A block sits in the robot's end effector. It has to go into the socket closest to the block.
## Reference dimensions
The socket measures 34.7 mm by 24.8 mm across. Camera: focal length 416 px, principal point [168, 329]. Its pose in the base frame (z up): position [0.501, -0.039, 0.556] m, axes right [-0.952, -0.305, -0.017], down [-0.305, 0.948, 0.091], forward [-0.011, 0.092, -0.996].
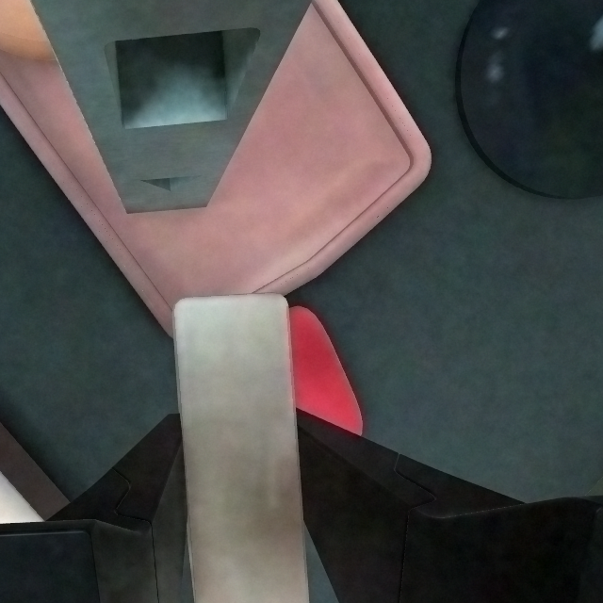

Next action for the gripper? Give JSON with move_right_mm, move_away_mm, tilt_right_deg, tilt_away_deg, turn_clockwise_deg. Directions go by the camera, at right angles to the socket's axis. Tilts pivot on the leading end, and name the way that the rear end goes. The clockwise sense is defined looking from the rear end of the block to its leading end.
{"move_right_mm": -5.5, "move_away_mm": -15.9, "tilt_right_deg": 1, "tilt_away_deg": 3, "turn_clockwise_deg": 1}

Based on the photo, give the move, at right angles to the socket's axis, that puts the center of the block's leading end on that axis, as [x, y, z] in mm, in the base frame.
[6.2, 2.6, 15.4]

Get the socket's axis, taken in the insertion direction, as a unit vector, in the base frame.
[0.38, -0.92, 0.00]

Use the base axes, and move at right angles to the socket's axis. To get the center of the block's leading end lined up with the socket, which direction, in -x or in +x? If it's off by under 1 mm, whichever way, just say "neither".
+x

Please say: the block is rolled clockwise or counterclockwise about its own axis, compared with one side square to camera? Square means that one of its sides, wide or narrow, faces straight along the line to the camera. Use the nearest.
Clockwise

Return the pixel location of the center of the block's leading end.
[220, 297]

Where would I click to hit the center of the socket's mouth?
[178, 88]

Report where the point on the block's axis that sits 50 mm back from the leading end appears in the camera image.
[233, 502]

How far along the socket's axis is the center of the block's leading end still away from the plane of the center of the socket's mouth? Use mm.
41 mm

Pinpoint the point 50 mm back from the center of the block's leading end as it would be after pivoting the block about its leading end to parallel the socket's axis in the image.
[234, 497]

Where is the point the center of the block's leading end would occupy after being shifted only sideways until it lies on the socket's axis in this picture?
[195, 300]

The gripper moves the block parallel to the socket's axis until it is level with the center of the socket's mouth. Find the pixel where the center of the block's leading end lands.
[207, 118]
